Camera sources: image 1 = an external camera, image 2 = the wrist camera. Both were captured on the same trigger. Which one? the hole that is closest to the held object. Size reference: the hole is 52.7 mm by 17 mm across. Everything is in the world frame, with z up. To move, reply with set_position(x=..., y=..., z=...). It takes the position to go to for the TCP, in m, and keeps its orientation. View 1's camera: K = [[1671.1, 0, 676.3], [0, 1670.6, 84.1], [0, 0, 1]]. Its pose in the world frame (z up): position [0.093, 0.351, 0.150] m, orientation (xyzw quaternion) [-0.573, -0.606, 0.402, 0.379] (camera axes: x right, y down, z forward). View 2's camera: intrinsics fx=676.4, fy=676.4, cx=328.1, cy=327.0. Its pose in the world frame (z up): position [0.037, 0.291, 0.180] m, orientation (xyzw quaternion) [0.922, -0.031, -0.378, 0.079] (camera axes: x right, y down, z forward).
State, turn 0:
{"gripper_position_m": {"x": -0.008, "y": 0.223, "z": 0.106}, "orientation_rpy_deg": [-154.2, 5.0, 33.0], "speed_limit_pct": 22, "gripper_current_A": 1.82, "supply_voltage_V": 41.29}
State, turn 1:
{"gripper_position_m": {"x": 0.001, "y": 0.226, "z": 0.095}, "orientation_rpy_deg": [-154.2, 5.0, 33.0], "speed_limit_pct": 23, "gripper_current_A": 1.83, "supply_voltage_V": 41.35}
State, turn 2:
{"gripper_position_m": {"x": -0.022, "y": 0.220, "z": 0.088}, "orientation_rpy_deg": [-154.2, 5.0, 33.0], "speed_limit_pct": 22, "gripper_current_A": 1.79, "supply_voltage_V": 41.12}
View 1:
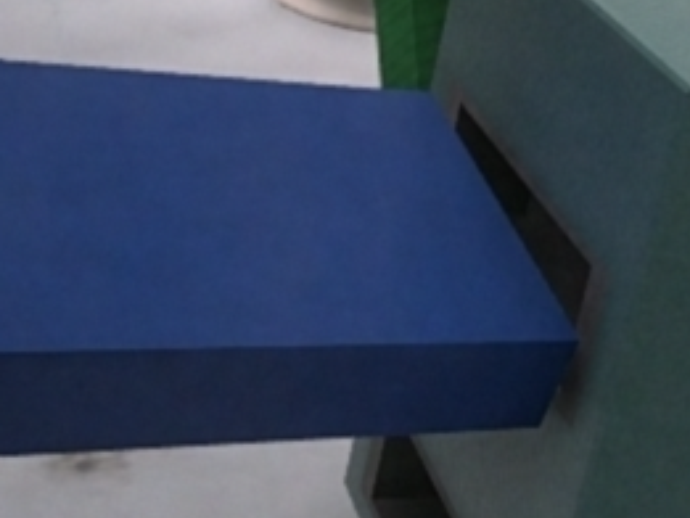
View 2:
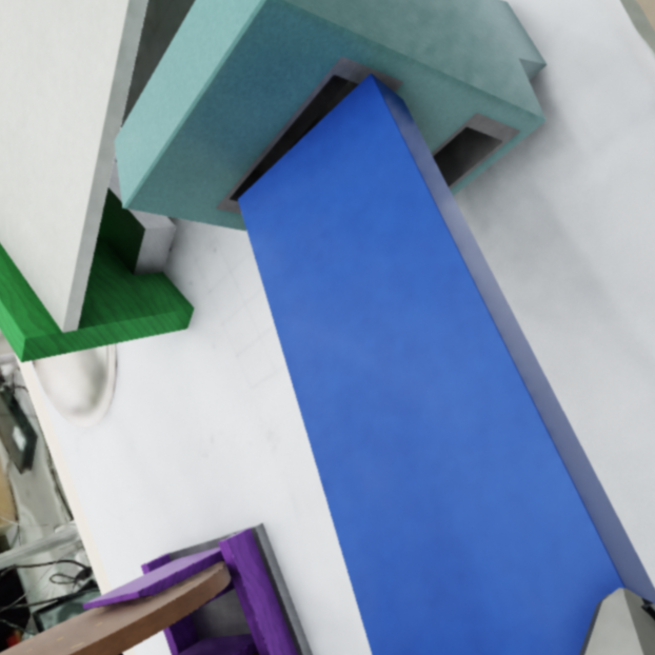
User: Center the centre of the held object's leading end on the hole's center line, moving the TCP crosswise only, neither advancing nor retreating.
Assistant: set_position(x=-0.028, y=0.217, z=0.087)
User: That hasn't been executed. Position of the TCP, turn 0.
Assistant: {"x": -0.008, "y": 0.223, "z": 0.106}
